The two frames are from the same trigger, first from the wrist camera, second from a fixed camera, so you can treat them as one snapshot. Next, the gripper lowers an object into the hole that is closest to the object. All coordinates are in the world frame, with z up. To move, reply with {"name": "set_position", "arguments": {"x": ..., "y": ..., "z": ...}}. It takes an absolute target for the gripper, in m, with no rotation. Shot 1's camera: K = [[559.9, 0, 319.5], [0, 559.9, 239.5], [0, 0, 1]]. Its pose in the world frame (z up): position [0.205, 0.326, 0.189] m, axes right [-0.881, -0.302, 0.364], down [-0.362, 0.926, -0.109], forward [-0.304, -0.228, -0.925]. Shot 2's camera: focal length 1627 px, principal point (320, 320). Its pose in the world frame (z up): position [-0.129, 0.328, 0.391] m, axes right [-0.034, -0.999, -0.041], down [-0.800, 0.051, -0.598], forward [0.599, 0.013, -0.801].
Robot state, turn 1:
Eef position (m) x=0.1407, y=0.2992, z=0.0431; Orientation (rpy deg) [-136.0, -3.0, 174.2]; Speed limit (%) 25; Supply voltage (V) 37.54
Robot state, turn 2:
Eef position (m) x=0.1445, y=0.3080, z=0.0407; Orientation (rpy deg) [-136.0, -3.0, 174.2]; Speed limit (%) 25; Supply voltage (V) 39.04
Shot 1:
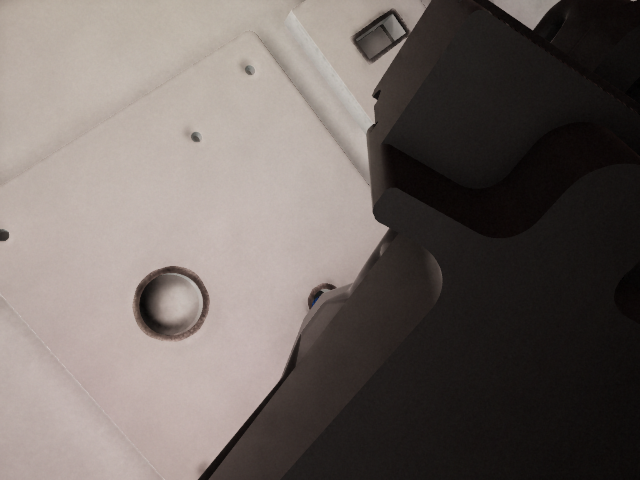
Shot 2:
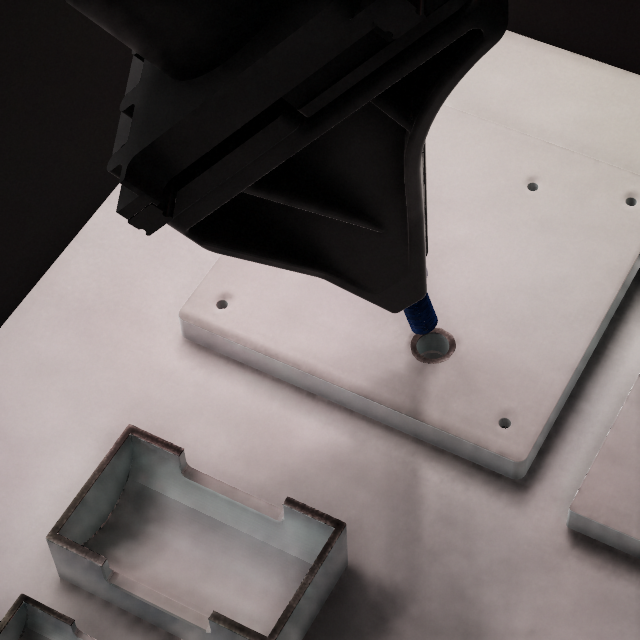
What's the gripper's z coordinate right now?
0.0407 m
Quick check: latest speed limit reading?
25%
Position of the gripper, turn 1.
x=0.1407, y=0.2992, z=0.0431
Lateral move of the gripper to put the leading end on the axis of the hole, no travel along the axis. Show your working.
Now at x=0.1445, y=0.3080, z=0.0407
Move by x=-0.0029, y=-0.0022, z=0.0000
x: 0.1445 - 0.0029 = 0.1416
y: 0.3080 - 0.0022 = 0.3058
z: 0.0407 + 0.0000 = 0.0407
So: {"name": "set_position", "arguments": {"x": 0.1416, "y": 0.3058, "z": 0.0407}}
